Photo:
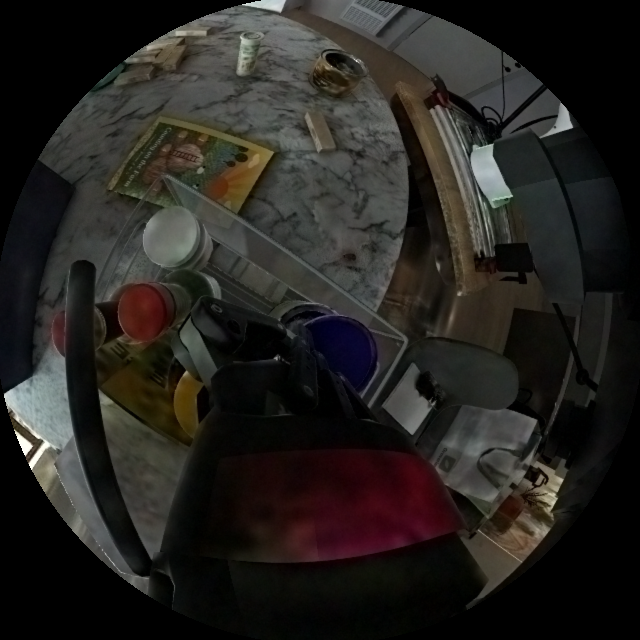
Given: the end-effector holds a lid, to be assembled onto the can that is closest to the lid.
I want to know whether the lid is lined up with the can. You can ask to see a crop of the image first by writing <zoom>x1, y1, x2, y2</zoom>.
<zoom>240, 290, 390, 440</zoom>
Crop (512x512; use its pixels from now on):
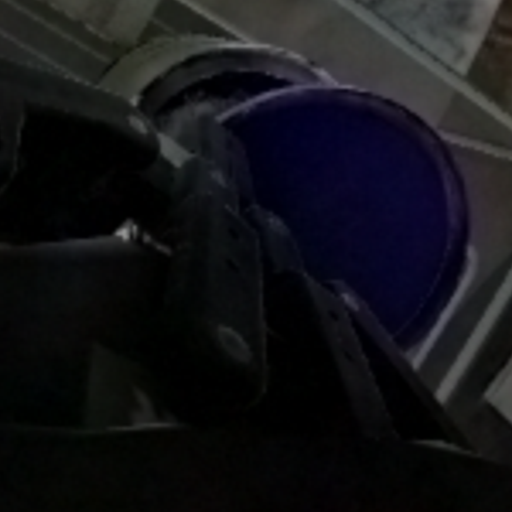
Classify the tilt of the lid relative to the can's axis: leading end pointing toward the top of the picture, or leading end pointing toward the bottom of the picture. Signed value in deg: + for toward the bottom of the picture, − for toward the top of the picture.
-6
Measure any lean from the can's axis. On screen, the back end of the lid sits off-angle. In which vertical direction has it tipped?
Down
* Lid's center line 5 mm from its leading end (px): [310, 252]
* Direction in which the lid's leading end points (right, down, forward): [-0.24, -0.25, 0.94]
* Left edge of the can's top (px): [99, 201]
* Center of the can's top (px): [243, 188]
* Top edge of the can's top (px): [242, 42]
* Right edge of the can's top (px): [371, 174]
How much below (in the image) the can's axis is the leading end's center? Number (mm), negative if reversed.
6
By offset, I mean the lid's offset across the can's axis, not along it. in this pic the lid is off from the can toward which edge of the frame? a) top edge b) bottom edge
b
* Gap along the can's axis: 37 mm
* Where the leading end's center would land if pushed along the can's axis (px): [255, 206]
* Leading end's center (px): [305, 244]
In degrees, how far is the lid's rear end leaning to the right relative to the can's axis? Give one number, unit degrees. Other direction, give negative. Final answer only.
-7
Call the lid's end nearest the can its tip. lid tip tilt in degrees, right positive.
7
